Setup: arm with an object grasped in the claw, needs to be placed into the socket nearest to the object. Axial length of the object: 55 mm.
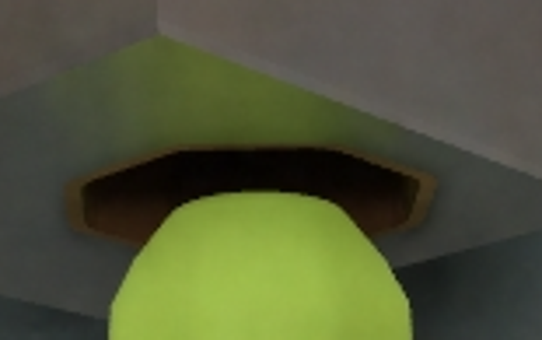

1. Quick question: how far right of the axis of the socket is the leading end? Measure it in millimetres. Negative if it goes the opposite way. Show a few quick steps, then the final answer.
Leading end at (257, 216), socket at (249, 204)
Gap along the axis ≈ 1.3 mm
Pushed straight in, it lands at (256, 195)
Its miss has a component of 8.1 px right
Scale that way ≈ 15.85 px/mm
Offset = 8.1 / 15.85 = 0.5 mm
Answer: 0.5
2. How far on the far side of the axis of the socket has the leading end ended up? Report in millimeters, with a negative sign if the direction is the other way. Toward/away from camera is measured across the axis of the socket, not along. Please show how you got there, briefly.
Leading end at (257, 216), socket at (249, 204)
Gap along the axis ≈ 1.3 mm
Pushed straight in, it lands at (256, 195)
Its miss has a component of 9.1 px toward the camera
Scale that way ≈ 4.93 px/mm
Offset = 9.1 / 4.93 = 1.8 mm
Answer: -1.8
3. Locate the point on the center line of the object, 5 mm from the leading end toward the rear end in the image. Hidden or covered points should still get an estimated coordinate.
(258, 297)
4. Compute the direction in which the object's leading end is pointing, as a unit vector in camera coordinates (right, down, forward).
[-0.01, -0.86, 0.51]
